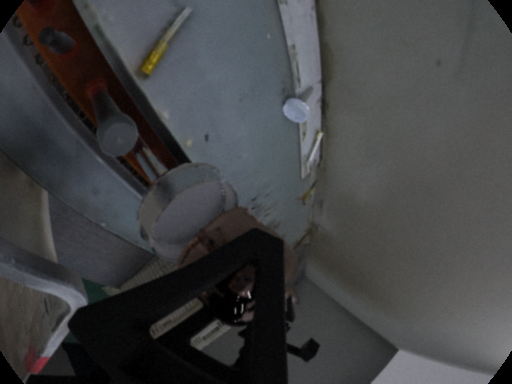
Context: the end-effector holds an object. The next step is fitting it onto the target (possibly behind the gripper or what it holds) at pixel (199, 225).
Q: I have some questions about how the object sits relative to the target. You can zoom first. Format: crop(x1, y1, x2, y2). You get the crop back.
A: crop(70, 110, 260, 300)
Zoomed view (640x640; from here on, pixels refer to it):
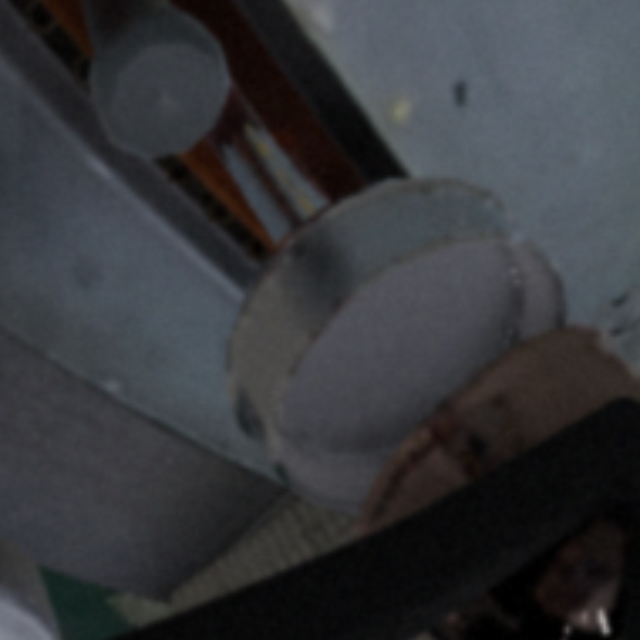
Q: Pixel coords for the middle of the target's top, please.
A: [434, 389]
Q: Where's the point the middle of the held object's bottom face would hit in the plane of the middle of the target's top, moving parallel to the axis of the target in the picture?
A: [473, 436]
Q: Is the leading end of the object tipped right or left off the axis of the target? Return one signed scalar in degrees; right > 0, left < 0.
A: -2
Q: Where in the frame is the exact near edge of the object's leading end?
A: [441, 400]
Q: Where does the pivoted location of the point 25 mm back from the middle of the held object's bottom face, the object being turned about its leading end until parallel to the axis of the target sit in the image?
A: [596, 568]
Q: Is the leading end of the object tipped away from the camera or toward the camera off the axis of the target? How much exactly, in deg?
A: Toward, 7°
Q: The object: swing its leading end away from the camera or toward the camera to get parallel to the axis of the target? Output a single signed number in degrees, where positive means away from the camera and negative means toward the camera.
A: 7
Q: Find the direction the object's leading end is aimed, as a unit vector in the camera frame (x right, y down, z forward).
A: [-0.72, -0.58, 0.39]
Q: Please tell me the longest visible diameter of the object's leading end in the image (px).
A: 339 px
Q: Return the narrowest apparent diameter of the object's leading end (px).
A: 127 px
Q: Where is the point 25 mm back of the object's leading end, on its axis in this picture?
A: [602, 567]
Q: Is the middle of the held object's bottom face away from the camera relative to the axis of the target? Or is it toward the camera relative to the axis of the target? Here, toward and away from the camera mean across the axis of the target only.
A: Away
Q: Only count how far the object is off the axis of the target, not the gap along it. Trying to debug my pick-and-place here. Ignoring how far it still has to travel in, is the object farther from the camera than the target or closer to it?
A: Farther
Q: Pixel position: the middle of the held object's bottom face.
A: [493, 459]
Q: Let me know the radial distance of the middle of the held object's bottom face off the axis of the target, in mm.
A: 17.6 mm
